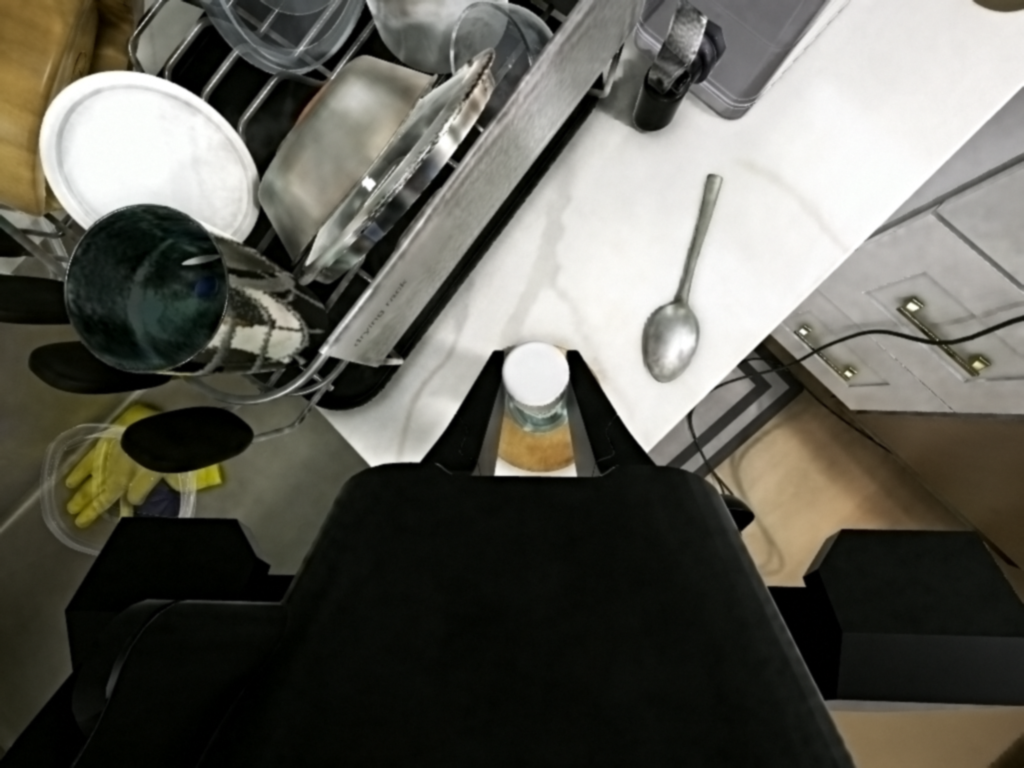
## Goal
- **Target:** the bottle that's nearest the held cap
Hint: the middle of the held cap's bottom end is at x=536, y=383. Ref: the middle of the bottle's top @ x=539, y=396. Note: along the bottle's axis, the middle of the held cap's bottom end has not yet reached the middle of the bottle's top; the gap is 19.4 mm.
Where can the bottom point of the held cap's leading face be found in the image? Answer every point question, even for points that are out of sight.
x=536, y=413
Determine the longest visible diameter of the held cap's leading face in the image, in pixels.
61 px
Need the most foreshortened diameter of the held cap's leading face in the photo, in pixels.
59 px
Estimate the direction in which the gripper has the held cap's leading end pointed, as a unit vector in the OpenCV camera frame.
[0.07, 0.17, 0.98]
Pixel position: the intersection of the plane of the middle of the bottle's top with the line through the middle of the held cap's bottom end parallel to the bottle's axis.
x=536, y=385
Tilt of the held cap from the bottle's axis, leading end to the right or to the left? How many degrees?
0°
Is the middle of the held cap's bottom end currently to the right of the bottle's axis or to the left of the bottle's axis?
left
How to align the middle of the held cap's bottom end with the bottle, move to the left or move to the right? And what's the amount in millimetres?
right, 1 mm
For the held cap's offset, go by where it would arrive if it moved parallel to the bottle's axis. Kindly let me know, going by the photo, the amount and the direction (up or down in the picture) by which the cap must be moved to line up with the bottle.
Down, 5 mm
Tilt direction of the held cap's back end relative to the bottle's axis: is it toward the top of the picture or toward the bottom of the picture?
up
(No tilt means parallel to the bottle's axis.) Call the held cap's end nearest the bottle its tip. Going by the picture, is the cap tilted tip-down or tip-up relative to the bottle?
tip-down
